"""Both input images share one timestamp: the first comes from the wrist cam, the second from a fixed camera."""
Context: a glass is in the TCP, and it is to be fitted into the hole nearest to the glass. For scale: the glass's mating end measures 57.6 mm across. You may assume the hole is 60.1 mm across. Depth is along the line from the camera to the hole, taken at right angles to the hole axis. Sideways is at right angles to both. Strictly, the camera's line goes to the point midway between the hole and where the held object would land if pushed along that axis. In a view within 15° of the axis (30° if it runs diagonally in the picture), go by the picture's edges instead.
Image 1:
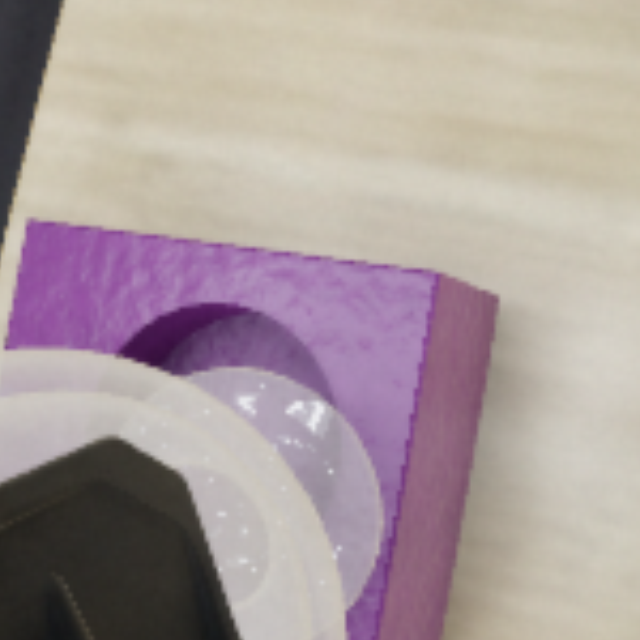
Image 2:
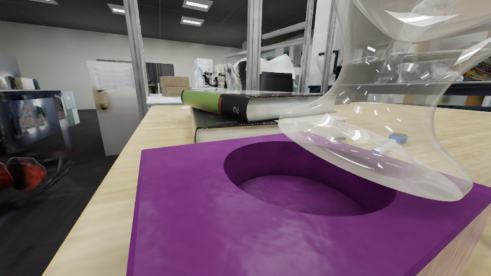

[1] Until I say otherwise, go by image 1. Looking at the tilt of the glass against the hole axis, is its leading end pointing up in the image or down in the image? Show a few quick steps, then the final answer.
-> Leading end at (242, 510)
10 mm back along its center line: (225, 521)
If it were straight, that would be at (219, 510)
The difference has a component of 10.5 px down in the image
At about 5.17 px/mm, that's 10.5 / 5.17 = 2.0 mm
Its rear end leans asin(2.0 / 10) = 12° that way, so its leading end points up in the image
So: up
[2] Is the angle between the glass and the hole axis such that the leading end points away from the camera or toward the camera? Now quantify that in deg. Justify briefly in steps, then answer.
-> Leading end at (242, 510)
10 mm back along its center line: (225, 521)
If it were straight, that would be at (219, 510)
The difference has a component of 5.8 px toward the camera
At about 4.63 px/mm, that's 5.8 / 4.63 = 1.3 mm
Its rear end leans asin(1.3 / 10) = 7° that way, so its leading end points away from the camera
So: 7° away
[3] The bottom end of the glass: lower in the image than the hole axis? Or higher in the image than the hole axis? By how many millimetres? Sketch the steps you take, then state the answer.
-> Leading end at (242, 510), hole at (207, 445)
Gap along the axis ≈ 8.7 mm
Pushed straight in, it lands at (261, 509)
Its miss has a component of 63.3 px down in the image
Scale that way ≈ 4.83 px/mm
Offset = 63.3 / 4.83 = 13.1 mm
So: 13.1 mm lower
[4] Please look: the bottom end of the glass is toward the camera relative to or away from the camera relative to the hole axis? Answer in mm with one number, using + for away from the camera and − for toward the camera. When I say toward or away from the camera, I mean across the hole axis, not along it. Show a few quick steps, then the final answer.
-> Image 1: leading end at (242, 510), hole at (207, 445)
Image 2: leading end at (352, 145), hole at (299, 163)
Let g be the gap along the axis, d the offset away from image 1's camera, and s the offset downward in image 1
s ≈ 13.1 mm
In image 1 it looks -7.5 mm out along the axis: 0.47 g + 0.88 d - 0.04 s = -7.5
In image 2 it looks 9.3 mm out along the axis: 0.92 g - 0.32 d - 0.21 s = 9.3
Solving: g = 8.7 mm, d = -12.6 mm
So: -12.6
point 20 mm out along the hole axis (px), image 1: (159, 443)
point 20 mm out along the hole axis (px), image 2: (305, 113)
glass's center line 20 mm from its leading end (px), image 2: (380, 92)
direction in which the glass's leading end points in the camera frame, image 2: [-0.25, 0.90, 0.35]
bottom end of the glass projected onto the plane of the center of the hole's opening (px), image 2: (348, 167)
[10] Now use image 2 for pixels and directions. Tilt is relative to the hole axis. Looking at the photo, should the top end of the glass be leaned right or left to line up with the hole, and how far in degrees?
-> Left, 14°
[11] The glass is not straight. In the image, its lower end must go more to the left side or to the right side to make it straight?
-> right
